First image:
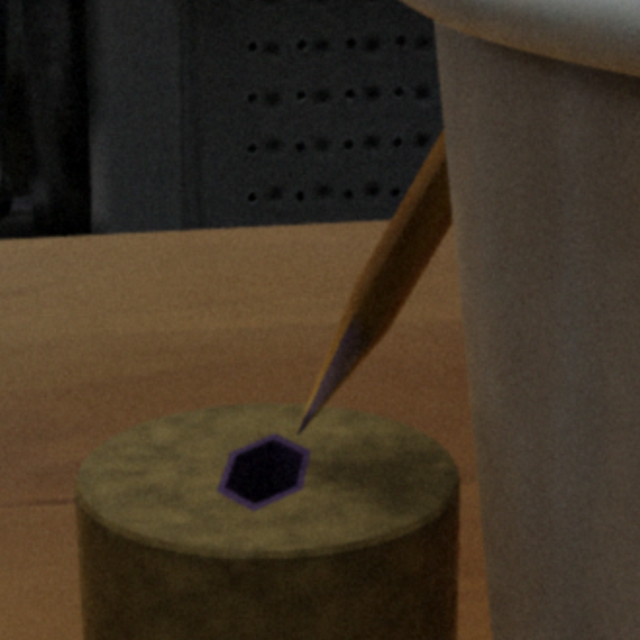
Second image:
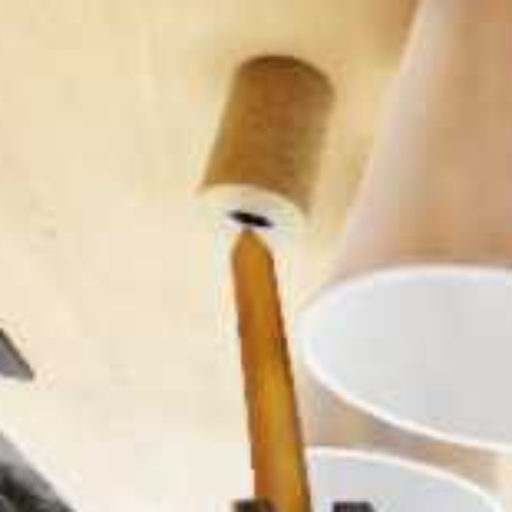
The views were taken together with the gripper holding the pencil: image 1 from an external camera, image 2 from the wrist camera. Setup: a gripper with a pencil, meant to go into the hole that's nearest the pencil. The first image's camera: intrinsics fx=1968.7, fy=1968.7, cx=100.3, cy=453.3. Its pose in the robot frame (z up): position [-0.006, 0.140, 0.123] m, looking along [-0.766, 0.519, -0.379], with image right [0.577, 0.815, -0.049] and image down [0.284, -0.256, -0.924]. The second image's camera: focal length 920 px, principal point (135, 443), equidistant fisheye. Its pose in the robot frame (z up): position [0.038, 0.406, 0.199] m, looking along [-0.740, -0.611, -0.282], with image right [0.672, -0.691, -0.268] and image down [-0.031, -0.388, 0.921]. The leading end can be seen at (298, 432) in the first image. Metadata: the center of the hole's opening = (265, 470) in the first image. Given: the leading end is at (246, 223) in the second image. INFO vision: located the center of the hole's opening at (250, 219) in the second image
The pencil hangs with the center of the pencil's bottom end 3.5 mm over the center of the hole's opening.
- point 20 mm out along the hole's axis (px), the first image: (261, 259)
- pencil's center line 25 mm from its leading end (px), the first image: (423, 217)
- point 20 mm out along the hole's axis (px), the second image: (235, 275)
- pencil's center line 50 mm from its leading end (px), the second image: (261, 330)
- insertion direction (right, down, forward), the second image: [0.27, -0.92, 0.28]
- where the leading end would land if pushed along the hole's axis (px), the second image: (249, 213)
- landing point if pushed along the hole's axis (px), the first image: (298, 468)
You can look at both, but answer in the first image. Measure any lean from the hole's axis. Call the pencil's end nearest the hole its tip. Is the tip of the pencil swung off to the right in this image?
No.
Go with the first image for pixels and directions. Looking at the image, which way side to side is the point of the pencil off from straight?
Left
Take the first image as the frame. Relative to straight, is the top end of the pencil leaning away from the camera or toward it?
It leans 17.2 degrees toward the camera.
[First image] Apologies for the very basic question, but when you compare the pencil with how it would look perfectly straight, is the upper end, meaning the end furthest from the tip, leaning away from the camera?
No
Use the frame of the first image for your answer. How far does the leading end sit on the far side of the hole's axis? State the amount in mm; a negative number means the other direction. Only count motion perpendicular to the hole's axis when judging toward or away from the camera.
0.5
